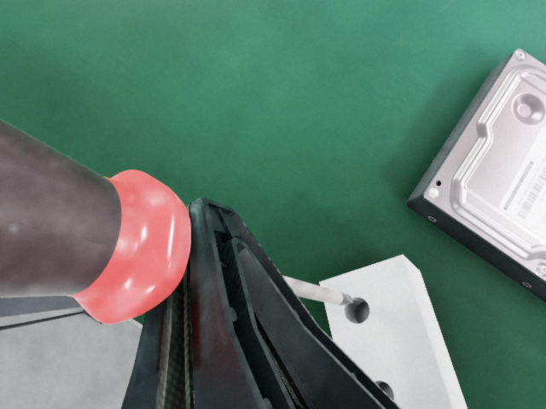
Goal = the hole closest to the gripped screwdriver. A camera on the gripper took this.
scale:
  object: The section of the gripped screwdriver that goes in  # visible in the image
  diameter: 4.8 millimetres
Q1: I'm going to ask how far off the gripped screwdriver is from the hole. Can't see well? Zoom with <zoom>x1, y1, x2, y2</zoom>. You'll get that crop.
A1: <zoom>320, 260, 420, 360</zoom>
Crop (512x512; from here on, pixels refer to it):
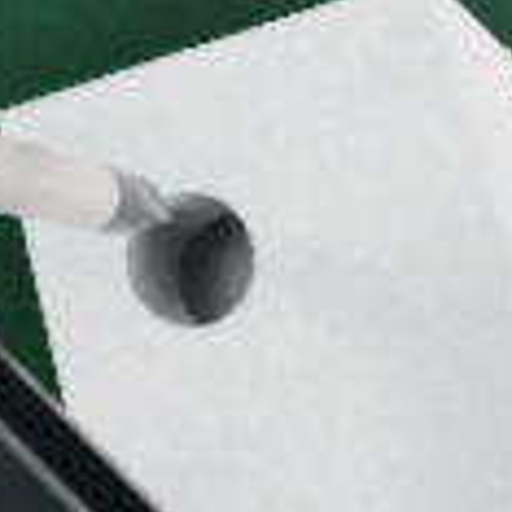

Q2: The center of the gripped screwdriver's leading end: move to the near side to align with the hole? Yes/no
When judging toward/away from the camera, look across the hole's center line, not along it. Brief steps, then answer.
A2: Leading end at (161, 214), hole at (189, 259)
Gap along the axis ≈ 16.7 mm
Pushed straight in, it lands at (229, 242)
Its miss has a component of 32.9 px to the near side
Scale that way ≈ 12.16 px/mm
Offset = 32.9 / 12.16 = 2.7 mm
So: No

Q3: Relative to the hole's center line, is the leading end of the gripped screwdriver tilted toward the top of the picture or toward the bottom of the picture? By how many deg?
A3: 3° up

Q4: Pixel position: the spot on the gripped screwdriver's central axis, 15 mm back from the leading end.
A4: (80, 192)

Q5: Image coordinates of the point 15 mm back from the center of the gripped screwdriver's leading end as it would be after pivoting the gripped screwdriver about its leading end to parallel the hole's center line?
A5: (89, 184)
